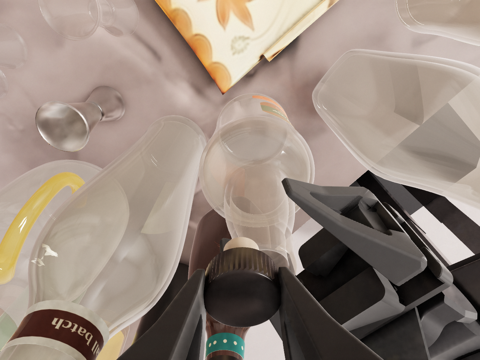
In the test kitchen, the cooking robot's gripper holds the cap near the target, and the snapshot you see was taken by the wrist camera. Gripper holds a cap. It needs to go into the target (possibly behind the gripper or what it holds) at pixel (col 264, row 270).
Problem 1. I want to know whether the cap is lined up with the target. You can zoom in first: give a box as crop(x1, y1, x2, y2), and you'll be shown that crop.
crop(130, 200, 290, 360)
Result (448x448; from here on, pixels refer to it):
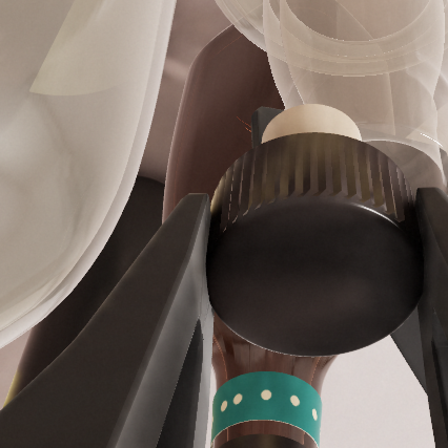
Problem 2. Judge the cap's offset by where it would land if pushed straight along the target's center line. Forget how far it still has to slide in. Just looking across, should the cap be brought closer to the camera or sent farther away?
farther away
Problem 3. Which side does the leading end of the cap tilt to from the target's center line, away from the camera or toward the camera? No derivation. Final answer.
away
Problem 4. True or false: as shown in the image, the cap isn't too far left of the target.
False
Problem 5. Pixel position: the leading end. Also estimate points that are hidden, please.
(311, 140)
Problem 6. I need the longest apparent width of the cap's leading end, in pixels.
99 px
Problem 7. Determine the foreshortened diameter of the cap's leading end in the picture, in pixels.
78 px
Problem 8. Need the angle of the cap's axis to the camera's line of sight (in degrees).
39 degrees
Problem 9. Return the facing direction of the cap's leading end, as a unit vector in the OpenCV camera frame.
[-0.01, -0.43, 0.90]
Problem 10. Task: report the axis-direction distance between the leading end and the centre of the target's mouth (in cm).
0.1 cm
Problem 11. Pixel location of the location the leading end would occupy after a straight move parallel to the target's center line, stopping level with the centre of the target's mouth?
(311, 136)
